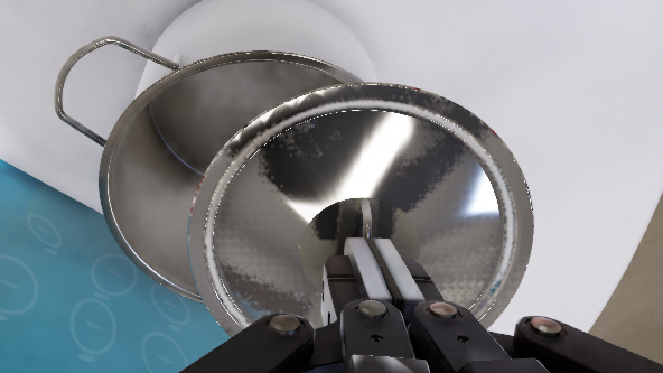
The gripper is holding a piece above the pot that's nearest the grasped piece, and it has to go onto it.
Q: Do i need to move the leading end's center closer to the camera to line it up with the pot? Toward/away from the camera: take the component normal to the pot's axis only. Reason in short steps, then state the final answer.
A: Leading end at (357, 243), pot at (260, 200)
Gap along the axis ≈ 11.1 mm
Pushed straight on, it lands at (352, 219)
Its miss has a component of 29.7 px farther from the camera
Scale that way ≈ 2.58 px/mm
Offset = 29.7 / 2.58 = 11.5 mm
Final answer: Yes
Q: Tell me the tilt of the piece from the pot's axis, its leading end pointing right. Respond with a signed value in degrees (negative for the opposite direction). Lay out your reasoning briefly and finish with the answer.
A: Leading end at (357, 243)
10 mm back along its center line: (361, 261)
If it were straight, that would be at (362, 266)
The difference has a component of 0.7 px left
At about 3.58 px/mm, that's 0.7 / 3.58 = 0.2 mm
Its back end leans asin(0.2 / 10) = 1° that way, so its leading end points right
Final answer: +1
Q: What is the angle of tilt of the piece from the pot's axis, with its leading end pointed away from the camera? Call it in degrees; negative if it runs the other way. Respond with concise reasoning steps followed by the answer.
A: If it were straight, the piece would be seen about 42° from end-on
It's seen about 31° from end-on
Its back end leans 42 - 31 = 11° closer to the camera, so its leading end points farther from the camera
Final answer: +11
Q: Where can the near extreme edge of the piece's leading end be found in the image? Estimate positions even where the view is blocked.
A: (346, 102)
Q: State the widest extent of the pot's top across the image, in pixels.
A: 323
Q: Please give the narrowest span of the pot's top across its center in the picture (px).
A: 261
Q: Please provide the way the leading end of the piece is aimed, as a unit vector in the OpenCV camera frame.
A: [0.02, -0.39, 0.92]
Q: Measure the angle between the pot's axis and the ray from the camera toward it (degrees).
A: 37
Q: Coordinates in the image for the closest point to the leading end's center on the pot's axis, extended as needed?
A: (261, 223)
